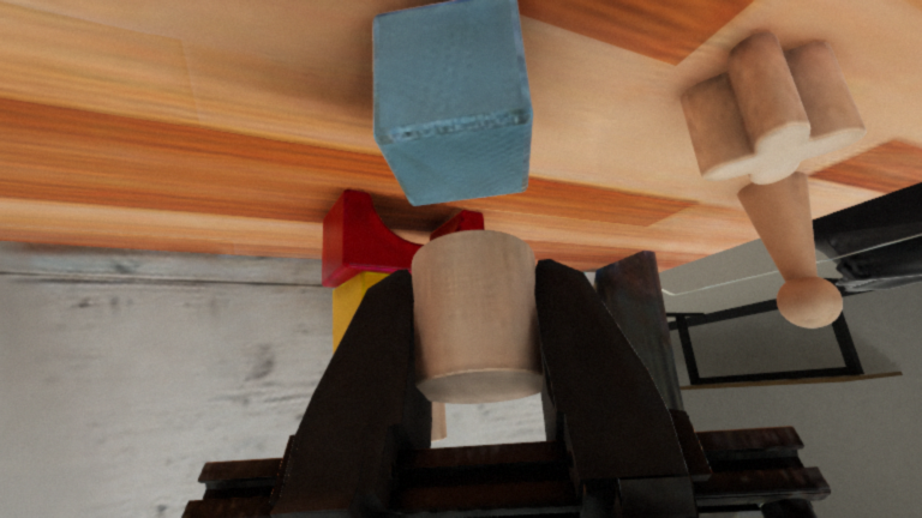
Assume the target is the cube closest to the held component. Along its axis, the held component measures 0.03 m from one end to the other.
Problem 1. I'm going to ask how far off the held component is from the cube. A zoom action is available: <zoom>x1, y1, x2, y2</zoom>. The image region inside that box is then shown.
<zoom>250, 28, 740, 518</zoom>
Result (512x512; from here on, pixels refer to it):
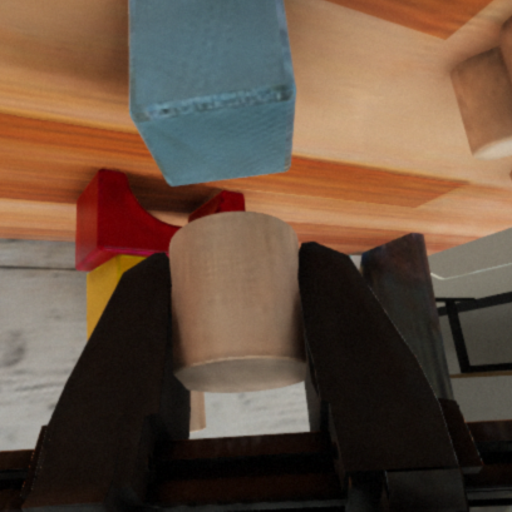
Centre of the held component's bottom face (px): [233, 244]
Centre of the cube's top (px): [221, 149]
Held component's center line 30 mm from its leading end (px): [242, 378]
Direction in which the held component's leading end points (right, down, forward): [-0.05, -0.87, 0.49]
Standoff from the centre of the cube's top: 14.2 mm
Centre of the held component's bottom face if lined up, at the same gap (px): [227, 216]
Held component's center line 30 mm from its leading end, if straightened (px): [245, 381]
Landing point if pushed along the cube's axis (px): [228, 187]
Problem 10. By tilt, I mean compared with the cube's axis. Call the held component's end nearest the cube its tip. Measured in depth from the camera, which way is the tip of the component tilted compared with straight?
Away from the camera
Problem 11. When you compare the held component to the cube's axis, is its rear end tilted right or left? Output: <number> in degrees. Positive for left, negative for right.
1
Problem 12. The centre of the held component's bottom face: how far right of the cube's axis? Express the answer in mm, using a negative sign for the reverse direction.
0.7
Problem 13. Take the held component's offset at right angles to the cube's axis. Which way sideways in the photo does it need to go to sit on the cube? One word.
left
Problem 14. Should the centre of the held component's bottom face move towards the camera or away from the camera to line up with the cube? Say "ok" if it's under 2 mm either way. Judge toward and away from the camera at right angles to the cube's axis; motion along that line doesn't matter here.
Towards
